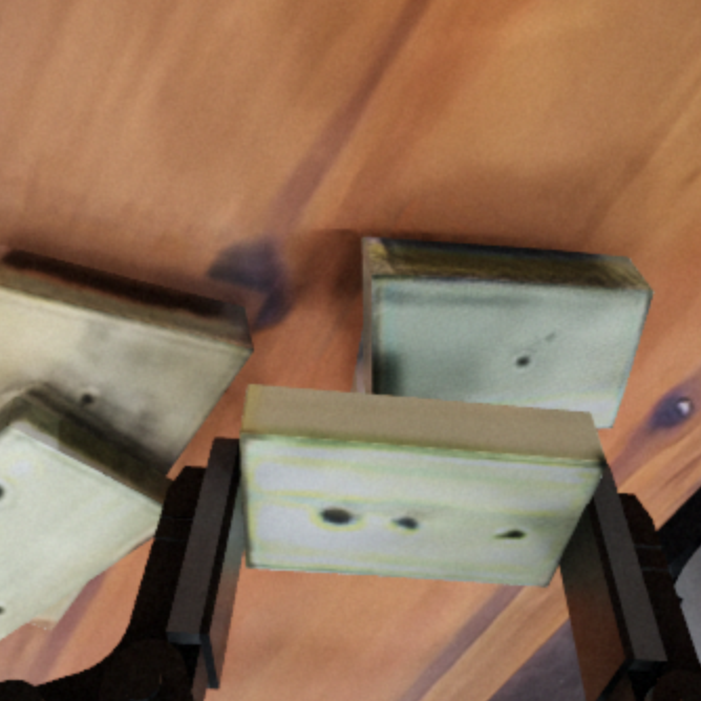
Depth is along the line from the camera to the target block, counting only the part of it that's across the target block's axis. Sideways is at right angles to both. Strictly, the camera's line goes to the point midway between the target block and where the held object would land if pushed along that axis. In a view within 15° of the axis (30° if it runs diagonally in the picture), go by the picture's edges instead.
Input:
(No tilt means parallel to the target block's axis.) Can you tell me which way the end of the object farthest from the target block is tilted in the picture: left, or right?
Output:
Left

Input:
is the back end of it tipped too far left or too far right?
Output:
left

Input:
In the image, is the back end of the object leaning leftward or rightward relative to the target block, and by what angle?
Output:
Leftward, 15°

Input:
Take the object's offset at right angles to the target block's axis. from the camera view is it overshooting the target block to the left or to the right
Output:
to the left

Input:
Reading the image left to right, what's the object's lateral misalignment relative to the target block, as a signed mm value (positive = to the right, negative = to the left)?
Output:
-30.0 mm
